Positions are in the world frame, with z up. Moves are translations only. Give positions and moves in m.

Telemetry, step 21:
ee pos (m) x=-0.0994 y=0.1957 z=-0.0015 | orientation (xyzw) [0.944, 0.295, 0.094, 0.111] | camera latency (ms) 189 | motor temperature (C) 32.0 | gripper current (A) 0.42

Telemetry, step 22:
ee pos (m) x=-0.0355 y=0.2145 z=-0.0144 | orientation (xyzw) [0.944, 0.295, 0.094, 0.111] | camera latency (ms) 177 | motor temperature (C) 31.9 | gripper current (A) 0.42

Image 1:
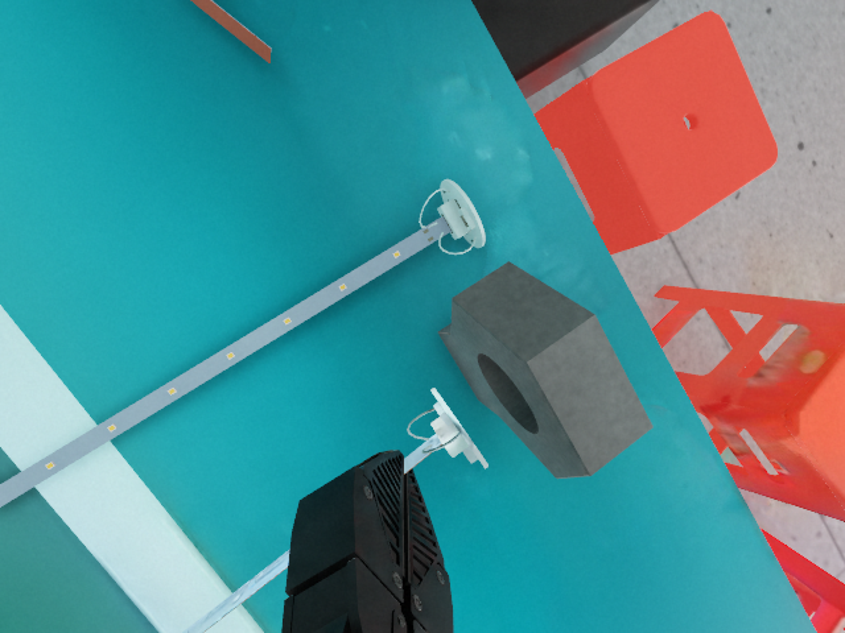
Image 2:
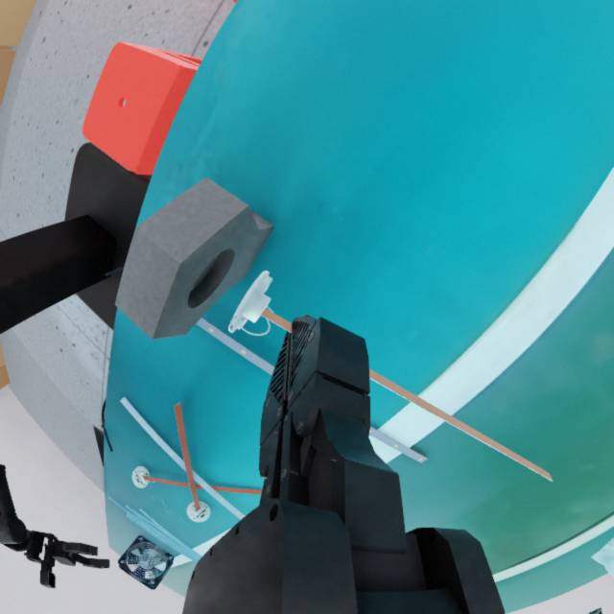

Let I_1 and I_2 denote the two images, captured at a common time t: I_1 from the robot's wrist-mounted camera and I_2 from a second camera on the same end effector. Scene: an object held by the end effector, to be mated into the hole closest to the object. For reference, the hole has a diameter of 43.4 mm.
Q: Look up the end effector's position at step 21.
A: x=-0.0994 y=0.1957 z=-0.0015
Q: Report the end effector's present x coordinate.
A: -0.0355
